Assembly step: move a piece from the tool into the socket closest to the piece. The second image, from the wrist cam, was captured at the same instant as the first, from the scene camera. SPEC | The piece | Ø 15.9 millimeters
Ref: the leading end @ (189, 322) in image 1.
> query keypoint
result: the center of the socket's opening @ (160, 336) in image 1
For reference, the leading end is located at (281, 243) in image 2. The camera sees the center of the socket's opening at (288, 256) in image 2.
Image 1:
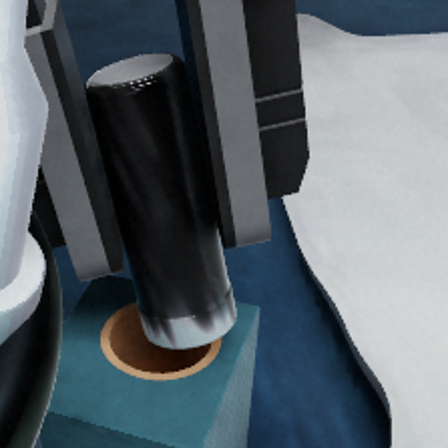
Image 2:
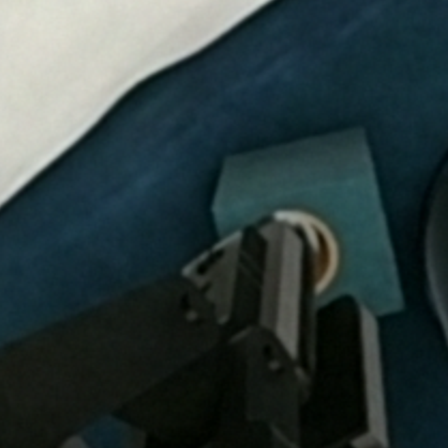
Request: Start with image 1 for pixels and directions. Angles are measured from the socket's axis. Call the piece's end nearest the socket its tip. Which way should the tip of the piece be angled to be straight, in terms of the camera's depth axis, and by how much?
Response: Away from the camera, 8°

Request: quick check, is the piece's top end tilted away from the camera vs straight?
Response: yes

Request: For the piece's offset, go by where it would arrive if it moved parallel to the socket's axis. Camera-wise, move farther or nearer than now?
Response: Farther

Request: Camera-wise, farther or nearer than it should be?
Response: Nearer

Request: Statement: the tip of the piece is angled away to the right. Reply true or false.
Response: true

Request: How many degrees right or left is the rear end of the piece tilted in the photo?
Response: 11° left.

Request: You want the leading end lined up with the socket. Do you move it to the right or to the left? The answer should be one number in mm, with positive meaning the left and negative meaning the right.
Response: 5.1

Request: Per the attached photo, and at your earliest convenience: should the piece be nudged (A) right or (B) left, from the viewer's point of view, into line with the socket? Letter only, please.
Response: B
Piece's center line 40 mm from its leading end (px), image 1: (139, 98)
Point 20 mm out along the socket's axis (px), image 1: (159, 245)
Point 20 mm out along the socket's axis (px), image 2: (287, 293)
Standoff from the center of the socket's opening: 4.7 mm
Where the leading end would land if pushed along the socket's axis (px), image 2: (281, 235)
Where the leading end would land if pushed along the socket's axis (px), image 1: (189, 342)
